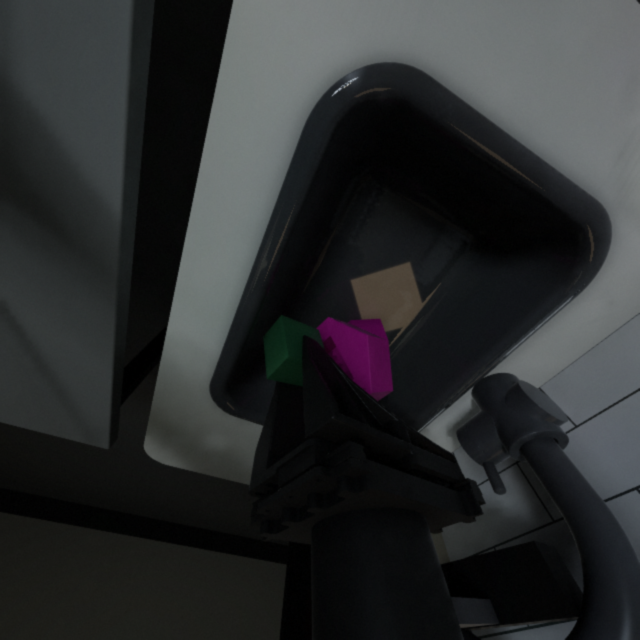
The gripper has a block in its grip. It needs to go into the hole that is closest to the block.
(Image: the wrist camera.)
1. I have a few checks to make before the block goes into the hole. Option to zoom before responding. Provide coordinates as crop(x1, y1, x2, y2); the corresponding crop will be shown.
crop(250, 280, 410, 440)
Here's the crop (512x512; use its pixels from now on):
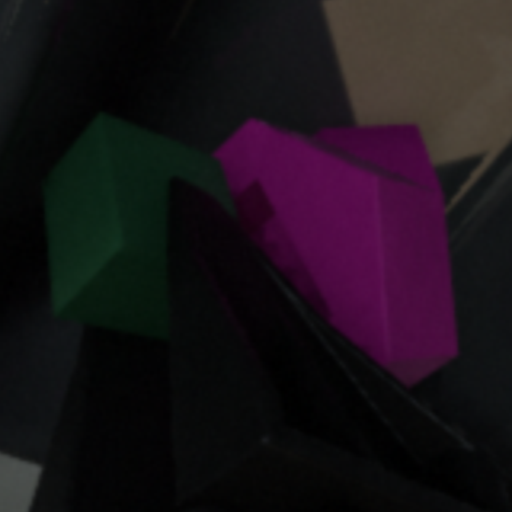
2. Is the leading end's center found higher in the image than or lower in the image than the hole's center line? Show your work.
Leading end at (205, 248), hole at (254, 275)
Gap along the axis ≈ 6.8 mm
Pushed straight in, it lands at (222, 250)
Its miss has a component of 22.5 px up in the image
Scale that way ≈ 4.12 px/mm
Offset = 22.5 / 4.12 = 5.5 mm
Answer: higher
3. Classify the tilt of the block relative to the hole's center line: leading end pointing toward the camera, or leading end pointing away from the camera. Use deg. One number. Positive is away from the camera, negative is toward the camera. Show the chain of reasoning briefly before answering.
Leading end at (205, 248)
30 mm back along its center line: (101, 217)
If it were straight, that would be at (115, 240)
The difference has a component of 20.2 px away from the camera
At about 3.13 px/mm, that's 20.2 / 3.13 = 6.5 mm
Its rear end leans asin(6.5 / 30) = 13° that way, so its leading end points toward the camera
Answer: -13
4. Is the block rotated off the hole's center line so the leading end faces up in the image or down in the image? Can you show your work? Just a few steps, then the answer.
Leading end at (205, 248)
30 mm back along its center line: (101, 217)
If it were straight, that would be at (115, 240)
The difference has a component of 22.8 px up in the image
At about 4.6 px/mm, that's 22.8 / 4.6 = 5.0 mm
Its rear end leans asin(5.0 / 30) = 10° that way, so its leading end points down in the image
Answer: down
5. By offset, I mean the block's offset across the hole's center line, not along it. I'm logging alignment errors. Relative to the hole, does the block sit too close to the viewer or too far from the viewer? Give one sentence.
It sits too far from the viewer.
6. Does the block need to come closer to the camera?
Yes.
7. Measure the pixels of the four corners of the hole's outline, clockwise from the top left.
(187, 240), (257, 178), (333, 316), (252, 378)
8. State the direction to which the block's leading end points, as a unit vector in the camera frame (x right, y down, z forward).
[0.76, 0.32, 0.57]
